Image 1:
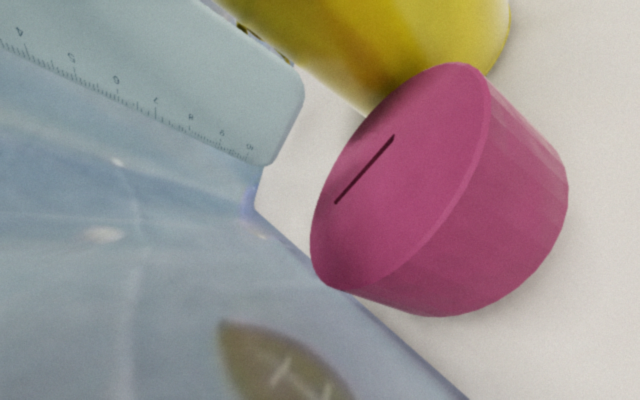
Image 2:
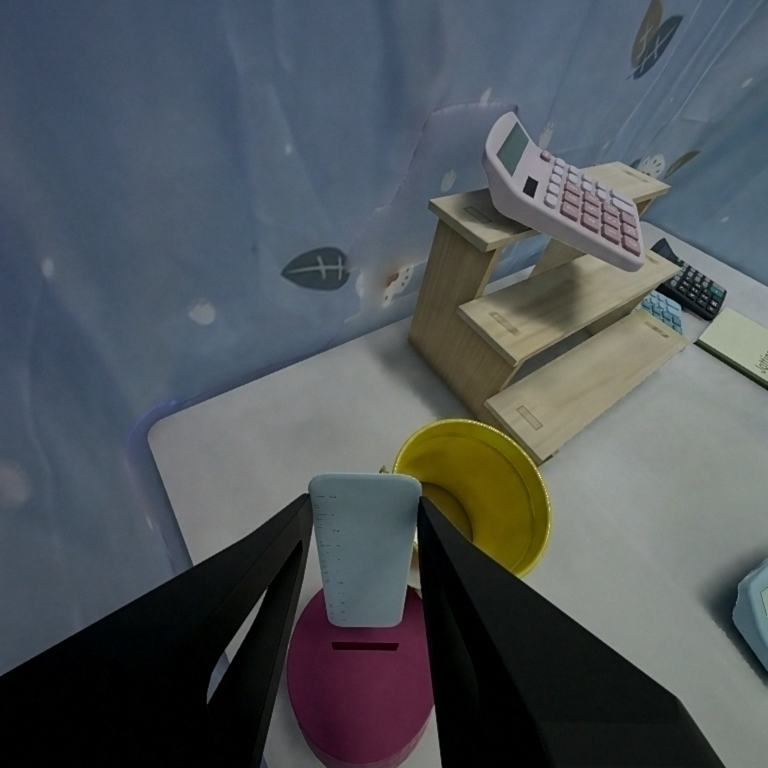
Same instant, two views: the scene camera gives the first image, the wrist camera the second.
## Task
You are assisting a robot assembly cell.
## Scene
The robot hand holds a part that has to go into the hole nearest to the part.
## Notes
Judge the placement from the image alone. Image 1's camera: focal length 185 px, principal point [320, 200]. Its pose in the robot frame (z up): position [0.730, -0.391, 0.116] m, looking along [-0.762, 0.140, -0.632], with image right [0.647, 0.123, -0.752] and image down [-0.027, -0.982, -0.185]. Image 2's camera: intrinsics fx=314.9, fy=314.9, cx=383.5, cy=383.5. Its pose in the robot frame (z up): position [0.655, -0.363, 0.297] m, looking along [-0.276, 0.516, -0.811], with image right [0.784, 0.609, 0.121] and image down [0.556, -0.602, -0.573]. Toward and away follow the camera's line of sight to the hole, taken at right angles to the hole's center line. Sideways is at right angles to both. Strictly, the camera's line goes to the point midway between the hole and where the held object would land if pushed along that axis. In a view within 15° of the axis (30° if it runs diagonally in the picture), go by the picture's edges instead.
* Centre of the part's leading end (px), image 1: [287, 136]
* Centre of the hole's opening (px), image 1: [359, 175]
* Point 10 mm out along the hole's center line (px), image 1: [340, 163]
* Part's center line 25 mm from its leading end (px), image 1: [214, 94]
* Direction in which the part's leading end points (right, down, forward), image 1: [0.85, 0.39, 0.34]
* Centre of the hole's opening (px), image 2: [364, 646]
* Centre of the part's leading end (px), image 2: [364, 626]
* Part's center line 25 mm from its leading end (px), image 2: [364, 605]
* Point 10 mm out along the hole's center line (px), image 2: [364, 638]
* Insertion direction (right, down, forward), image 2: [-0.02, 0.86, 0.51]
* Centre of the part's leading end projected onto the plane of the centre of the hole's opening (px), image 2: [365, 652]
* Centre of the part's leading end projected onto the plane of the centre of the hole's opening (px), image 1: [361, 178]

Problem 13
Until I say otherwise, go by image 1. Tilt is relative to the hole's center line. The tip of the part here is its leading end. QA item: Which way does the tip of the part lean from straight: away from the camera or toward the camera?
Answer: The tip leans 3.4° away from the camera.

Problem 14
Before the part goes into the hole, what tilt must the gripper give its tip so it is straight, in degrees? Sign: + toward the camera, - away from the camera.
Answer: +3.4°

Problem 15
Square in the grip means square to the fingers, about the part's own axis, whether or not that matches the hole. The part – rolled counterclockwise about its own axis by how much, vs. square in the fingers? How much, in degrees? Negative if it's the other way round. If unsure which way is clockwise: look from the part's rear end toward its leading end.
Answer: 0.5

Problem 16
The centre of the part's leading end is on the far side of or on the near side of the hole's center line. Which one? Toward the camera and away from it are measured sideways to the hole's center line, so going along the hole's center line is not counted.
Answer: Near side

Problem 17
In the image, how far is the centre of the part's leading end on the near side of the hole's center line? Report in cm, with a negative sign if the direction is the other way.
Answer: 0.3

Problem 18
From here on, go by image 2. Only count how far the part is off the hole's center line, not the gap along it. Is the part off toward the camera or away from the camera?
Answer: toward the camera

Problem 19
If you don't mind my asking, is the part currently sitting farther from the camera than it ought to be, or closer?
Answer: closer
